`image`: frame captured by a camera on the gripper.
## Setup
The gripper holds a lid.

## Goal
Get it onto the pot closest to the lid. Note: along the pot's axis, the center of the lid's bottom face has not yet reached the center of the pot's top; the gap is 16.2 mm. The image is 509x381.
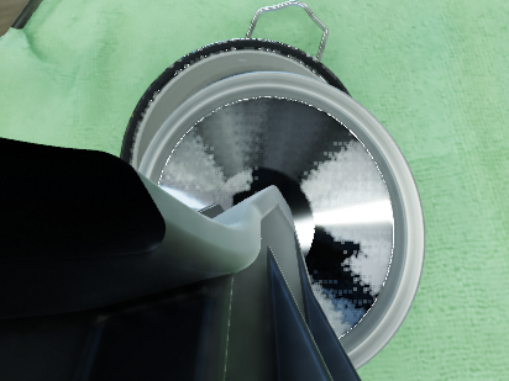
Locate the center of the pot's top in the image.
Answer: (240, 155)
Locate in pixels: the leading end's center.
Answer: (264, 219)
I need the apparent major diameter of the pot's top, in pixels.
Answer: 263 px
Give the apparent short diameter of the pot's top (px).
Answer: 250 px
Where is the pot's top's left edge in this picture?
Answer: (118, 156)
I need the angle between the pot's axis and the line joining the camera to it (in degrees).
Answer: 12.3 deg
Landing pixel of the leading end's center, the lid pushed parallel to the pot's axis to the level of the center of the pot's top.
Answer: (270, 215)
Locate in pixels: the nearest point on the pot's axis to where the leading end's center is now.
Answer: (231, 151)
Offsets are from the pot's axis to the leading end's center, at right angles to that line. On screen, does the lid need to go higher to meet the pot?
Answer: Yes
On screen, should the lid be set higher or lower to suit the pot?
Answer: higher
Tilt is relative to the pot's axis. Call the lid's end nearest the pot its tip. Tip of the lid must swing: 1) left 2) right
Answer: 1
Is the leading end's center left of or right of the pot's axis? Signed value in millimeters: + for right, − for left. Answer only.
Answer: +12
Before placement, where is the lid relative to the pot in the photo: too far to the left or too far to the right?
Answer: It's too far to the right.
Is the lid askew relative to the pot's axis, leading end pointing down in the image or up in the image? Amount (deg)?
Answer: up, 7.5 deg
